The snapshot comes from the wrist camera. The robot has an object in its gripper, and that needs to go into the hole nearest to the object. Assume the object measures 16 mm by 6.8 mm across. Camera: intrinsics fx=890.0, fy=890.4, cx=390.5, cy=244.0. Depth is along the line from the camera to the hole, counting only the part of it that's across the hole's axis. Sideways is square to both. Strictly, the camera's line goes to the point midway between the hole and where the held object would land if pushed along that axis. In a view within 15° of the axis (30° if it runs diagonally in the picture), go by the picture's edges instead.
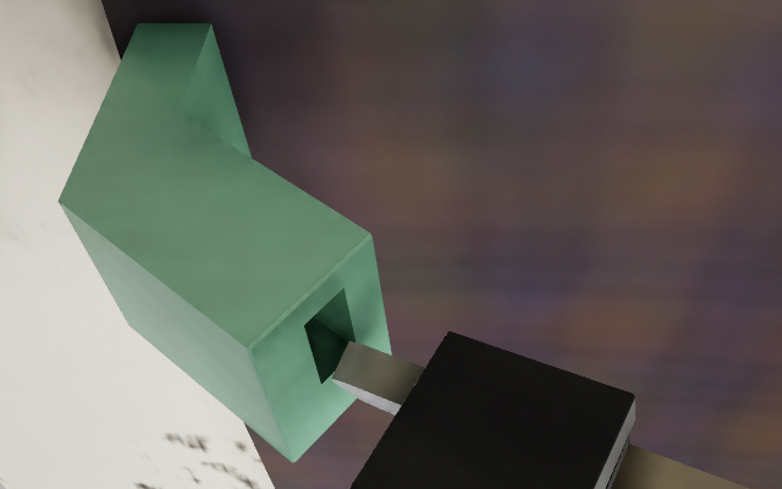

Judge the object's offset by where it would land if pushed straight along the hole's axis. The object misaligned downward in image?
Yes
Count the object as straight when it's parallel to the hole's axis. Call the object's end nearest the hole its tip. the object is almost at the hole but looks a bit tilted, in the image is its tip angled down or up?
its tip is angled down.
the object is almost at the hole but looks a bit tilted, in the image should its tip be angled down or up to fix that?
its tip should be angled up.
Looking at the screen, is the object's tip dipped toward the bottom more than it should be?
Yes
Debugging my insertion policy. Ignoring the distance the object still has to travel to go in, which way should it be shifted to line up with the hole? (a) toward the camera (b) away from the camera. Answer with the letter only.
a
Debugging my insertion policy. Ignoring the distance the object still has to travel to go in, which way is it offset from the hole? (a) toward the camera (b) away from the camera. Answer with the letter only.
b
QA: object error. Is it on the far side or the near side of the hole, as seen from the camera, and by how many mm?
Far side, 6.1 mm
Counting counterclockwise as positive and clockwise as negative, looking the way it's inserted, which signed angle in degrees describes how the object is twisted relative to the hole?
19°
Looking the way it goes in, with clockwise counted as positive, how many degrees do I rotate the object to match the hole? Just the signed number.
+19
